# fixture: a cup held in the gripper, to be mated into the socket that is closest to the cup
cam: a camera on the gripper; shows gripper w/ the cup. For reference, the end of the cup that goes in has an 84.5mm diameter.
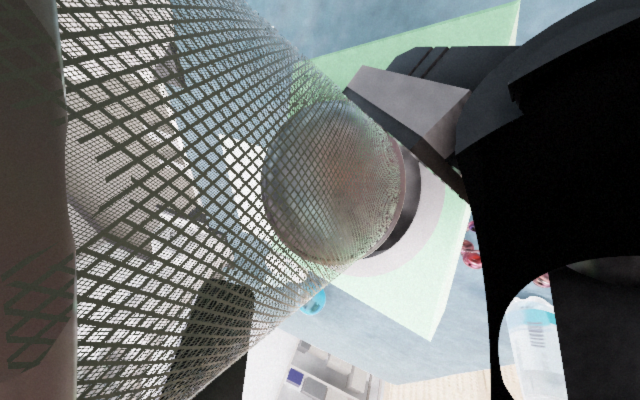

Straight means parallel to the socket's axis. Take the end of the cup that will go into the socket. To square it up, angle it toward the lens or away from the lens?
Toward the lens
